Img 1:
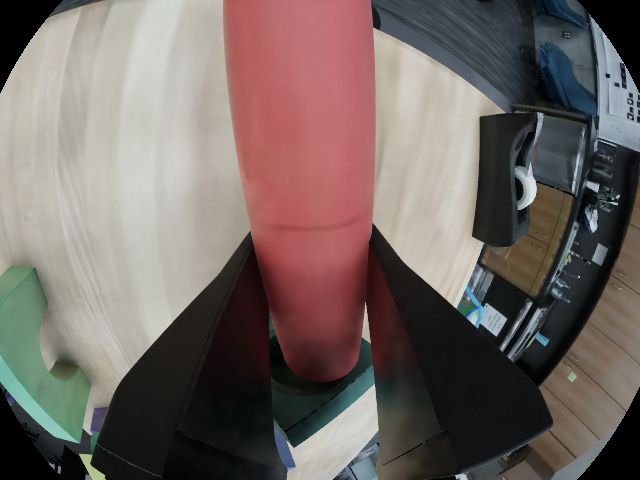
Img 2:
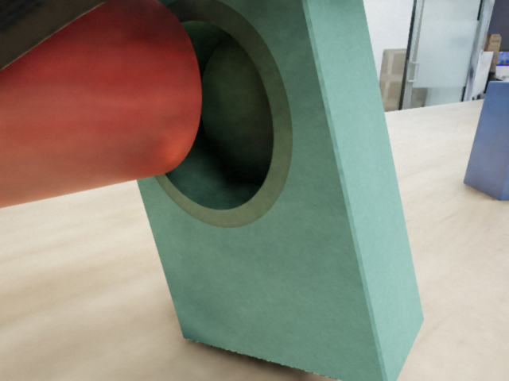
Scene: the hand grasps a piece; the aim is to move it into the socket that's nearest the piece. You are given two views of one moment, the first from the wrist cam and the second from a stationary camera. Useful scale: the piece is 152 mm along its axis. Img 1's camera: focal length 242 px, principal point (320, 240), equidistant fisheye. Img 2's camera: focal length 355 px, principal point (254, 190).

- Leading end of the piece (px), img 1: (320, 349)
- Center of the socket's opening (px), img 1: (301, 355)
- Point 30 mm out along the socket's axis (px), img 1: (294, 316)
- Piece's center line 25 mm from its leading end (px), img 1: (318, 318)
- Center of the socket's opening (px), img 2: (199, 121)
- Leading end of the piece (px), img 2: (142, 90)
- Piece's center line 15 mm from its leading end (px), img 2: (78, 87)
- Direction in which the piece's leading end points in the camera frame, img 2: [0.57, -0.19, 0.80]
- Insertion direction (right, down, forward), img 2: [0.60, -0.26, 0.75]
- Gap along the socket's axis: 8.6 mm
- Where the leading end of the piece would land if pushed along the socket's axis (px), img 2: (172, 89)
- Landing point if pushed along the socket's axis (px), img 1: (321, 359)
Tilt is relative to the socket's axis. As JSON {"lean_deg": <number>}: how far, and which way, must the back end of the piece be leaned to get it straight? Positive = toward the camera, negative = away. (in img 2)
{"lean_deg": -3}
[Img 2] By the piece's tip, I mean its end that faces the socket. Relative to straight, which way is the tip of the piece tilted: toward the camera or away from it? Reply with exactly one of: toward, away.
away
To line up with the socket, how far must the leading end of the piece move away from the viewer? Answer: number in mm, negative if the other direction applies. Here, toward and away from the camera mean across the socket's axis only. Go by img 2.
-7.8
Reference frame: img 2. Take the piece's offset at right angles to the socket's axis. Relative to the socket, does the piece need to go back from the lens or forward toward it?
Forward toward the lens, 7.8 mm.
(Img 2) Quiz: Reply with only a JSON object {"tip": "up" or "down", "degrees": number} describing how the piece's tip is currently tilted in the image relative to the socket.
{"tip": "down", "degrees": 5}
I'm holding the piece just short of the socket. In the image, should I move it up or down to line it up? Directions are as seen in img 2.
down
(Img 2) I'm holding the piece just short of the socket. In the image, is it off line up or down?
up
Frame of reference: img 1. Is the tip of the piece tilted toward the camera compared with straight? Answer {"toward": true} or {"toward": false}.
{"toward": false}
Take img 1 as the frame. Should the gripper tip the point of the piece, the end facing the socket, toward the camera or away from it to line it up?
Toward the camera
